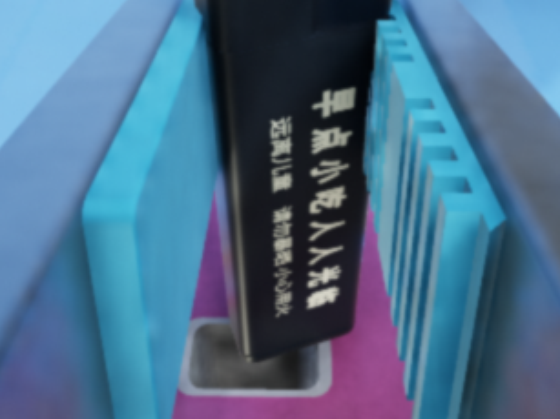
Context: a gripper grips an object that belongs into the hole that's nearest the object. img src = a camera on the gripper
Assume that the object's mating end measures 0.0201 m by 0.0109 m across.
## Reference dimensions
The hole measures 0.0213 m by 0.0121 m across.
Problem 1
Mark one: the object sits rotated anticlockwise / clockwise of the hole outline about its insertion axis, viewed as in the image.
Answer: anticlockwise

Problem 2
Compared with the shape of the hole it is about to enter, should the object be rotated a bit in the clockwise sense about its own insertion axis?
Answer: Yes

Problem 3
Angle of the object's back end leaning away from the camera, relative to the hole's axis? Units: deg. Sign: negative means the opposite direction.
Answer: -1.0

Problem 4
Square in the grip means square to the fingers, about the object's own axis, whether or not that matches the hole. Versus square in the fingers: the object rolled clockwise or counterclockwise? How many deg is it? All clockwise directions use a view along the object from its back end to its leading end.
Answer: Counterclockwise, 19.4 degrees

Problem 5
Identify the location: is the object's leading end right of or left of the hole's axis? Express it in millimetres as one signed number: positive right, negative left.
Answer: 6.4

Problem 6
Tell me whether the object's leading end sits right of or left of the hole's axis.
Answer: Right

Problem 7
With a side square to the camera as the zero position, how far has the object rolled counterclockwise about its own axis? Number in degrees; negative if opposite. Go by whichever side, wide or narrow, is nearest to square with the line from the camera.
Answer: 19.4

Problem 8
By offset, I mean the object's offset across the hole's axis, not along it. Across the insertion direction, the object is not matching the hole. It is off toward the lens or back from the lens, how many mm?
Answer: Back from the lens, 4.9 mm.

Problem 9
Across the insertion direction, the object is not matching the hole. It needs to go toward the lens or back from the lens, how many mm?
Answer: Toward the lens, 4.9 mm.
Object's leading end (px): (291, 323)
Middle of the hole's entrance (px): (254, 355)
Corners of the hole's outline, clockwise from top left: (194, 323), (318, 324), (319, 390), (186, 388)
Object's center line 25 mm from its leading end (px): (291, 229)
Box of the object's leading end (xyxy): [226, 282, 359, 369]
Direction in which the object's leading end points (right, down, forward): [0.01, 0.73, 0.68]
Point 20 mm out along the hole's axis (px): (250, 282)
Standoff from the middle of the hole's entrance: 1.3 mm
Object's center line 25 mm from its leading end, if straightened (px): (292, 227)
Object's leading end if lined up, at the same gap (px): (254, 351)
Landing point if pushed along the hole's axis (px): (291, 328)
